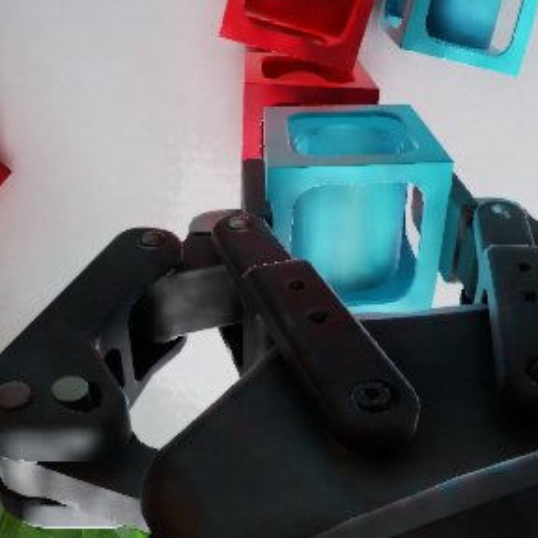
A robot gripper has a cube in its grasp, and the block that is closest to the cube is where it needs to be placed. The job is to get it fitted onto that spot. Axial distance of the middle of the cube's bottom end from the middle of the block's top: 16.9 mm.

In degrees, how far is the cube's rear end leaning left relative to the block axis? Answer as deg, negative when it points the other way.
-1

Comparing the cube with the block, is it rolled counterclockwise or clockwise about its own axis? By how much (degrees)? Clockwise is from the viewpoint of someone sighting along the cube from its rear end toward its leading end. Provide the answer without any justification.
Counterclockwise, 2°

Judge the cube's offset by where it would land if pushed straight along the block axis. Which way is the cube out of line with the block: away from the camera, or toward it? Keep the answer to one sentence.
It is out of line away from the camera.

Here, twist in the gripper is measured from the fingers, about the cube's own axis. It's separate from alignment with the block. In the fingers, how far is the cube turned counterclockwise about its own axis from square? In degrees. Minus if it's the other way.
0

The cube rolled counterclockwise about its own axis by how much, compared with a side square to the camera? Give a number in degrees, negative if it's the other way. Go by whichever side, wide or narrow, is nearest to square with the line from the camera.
-21
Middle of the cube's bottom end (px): [335, 173]
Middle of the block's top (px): [308, 150]
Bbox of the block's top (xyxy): [239, 83, 381, 210]
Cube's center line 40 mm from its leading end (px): [359, 238]
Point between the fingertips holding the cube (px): [339, 183]
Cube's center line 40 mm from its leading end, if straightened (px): [355, 239]
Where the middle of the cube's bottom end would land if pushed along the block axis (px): [328, 152]
